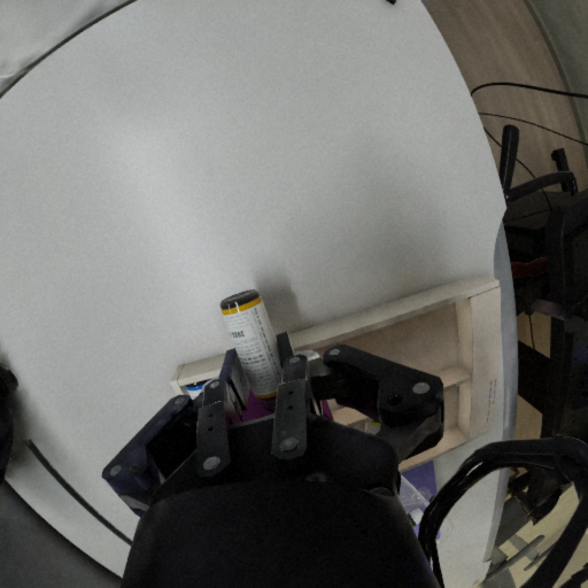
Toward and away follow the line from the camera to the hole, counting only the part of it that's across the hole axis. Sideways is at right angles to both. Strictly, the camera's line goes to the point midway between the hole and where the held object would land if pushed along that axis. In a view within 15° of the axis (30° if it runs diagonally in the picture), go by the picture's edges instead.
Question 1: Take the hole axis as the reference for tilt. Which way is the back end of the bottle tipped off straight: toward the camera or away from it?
The back end is tipped away from the camera.

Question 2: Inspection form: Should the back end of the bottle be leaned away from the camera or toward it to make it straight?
The back end should be leaned 20.7° toward the camera.

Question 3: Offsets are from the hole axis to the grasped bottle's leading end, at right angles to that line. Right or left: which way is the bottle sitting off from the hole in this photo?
left

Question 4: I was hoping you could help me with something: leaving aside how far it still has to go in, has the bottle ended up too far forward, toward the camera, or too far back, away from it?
forward

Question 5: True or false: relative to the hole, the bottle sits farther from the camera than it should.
False
